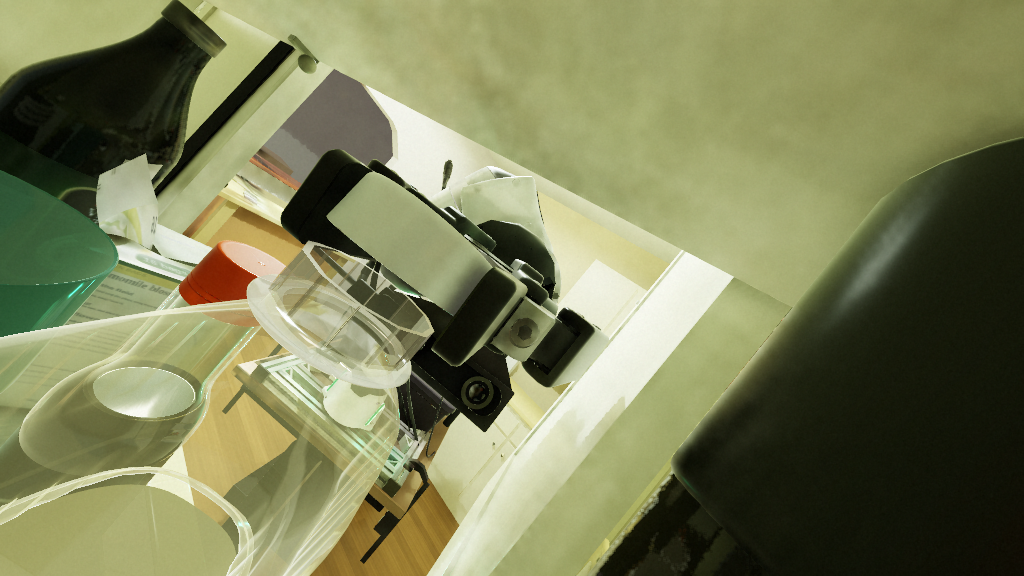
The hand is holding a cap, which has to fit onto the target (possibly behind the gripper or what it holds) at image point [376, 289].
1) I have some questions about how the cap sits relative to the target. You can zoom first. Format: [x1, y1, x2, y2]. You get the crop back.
[230, 120, 530, 420]
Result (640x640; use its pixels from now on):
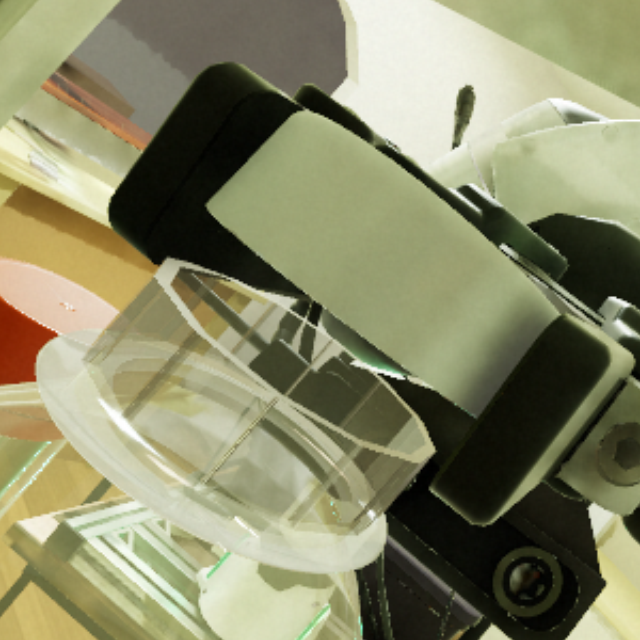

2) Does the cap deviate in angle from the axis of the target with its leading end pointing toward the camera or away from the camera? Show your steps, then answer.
If it were straight, the cap would be seen about 81° from end-on
It's seen about 87° from end-on
Its top leans 87 - 81 = 6° away from the camera, so its leading end points toward the camera
Answer: Toward

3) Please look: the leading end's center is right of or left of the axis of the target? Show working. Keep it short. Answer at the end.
Leading end at (370, 329), target at (311, 361)
Gap along the axis ≈ 6.6 mm
Pushed straight on, it lands at (332, 373)
Its miss has a component of 23.4 px right
Scale that way ≈ 9.27 px/mm
Offset = 23.4 / 9.27 = 2.5 mm
Answer: Right
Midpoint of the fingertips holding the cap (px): (332, 284)
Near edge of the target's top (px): (276, 396)
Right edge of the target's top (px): (435, 450)
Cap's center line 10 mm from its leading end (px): (426, 263)
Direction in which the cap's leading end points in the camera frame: [-0.61, 0.78, -0.14]
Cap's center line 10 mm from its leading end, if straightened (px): (426, 263)
